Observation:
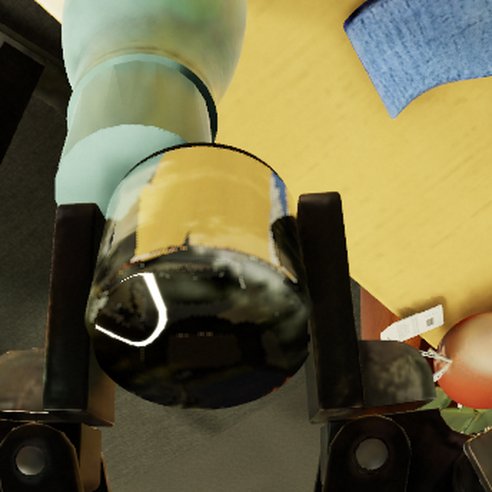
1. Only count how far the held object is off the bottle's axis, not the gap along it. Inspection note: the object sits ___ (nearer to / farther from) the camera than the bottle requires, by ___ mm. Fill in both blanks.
Farther from, 4 mm
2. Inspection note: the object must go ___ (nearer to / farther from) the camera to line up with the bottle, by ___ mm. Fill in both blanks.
Nearer to, 4 mm
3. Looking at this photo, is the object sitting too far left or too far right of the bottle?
It's sitting too far right.
